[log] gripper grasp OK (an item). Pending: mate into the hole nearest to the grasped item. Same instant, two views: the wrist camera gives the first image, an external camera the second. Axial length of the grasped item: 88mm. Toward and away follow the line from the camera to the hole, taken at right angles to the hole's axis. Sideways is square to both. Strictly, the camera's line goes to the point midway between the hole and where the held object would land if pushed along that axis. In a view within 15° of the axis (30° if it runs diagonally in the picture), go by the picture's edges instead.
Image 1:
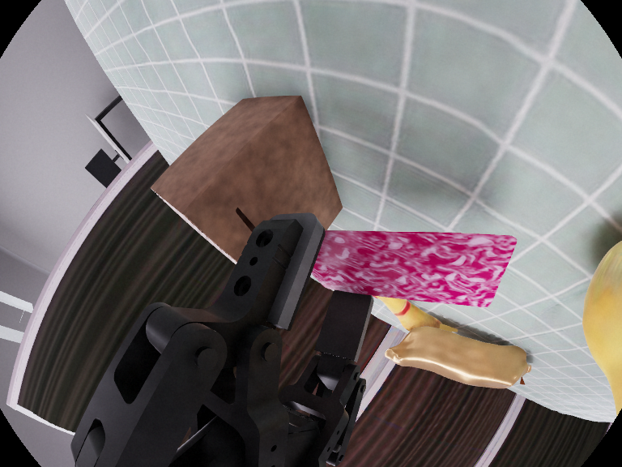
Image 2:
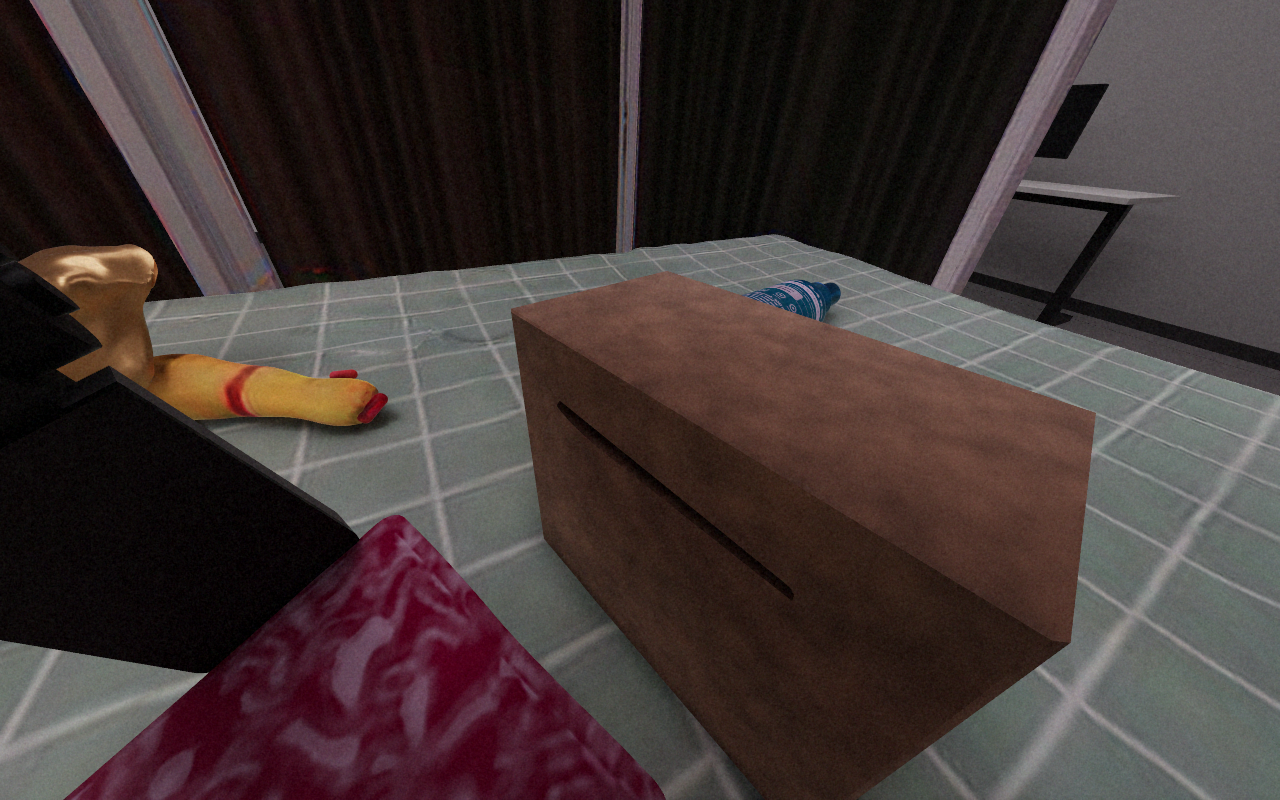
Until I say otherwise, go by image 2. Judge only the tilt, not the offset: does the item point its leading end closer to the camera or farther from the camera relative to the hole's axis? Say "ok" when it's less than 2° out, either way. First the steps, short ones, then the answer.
If it were straight, the item would be seen about 84° from end-on
It's seen about 94° from end-on
Its back end leans 94 - 84 = 10° farther from the camera, so its leading end points closer to the camera
Answer: Closer
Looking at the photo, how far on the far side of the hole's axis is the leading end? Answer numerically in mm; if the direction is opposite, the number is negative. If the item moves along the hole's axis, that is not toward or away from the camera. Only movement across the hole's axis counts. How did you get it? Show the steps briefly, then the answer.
Image 2: leading end at (500, 616), hole at (647, 481)
Image 1: leading end at (301, 264), hole at (264, 241)
Let g be the gap along the axis, d the offset away from image 2's camera, and s the offset downward in image 2
s ≈ 4.0 mm
In image 2 it looks 25.7 mm out along the axis: 0.86 g + 0.52 d - 0.02 s = 25.7
In image 1 it looks 1.0 mm across the axis (down is positive): -0.72 d - 0.7 s = 1.0
Solving: g = 33.2 mm, d = -5.3 mm
Answer: -5.3
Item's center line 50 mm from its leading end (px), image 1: (407, 275)
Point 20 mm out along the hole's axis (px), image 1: (289, 255)
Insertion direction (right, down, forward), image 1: [-0.76, -0.35, 0.55]
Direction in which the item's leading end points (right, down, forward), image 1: [-0.84, -0.03, 0.54]
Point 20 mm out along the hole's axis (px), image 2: (560, 539)
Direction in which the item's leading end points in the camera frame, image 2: [0.60, -0.64, 0.48]
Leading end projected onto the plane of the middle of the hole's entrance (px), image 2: (672, 490)
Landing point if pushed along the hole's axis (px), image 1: (257, 239)
